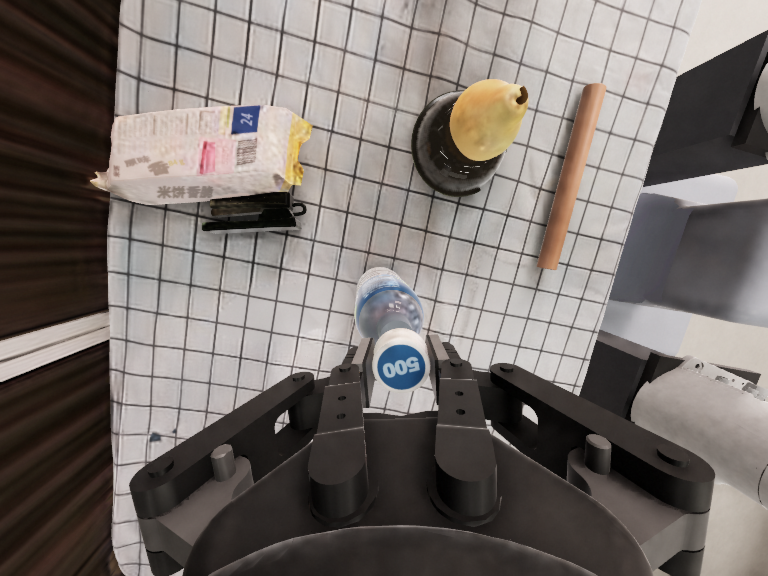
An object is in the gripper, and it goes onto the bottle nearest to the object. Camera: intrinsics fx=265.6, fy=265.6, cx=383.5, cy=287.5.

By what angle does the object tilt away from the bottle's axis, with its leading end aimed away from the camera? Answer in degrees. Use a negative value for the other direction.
+4
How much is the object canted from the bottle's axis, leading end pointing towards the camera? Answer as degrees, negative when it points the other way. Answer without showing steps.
-4
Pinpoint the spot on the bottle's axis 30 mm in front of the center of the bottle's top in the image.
[403, 354]
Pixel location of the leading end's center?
[400, 354]
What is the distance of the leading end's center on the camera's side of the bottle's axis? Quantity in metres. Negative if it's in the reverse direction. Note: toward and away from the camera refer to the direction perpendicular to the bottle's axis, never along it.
+0.0055
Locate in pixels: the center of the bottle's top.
[396, 337]
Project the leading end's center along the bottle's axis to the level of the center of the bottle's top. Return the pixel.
[392, 330]
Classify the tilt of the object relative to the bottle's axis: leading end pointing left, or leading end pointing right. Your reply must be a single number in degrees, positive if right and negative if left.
+6
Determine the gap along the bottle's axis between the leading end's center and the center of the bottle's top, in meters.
0.0398
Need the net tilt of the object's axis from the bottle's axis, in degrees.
7
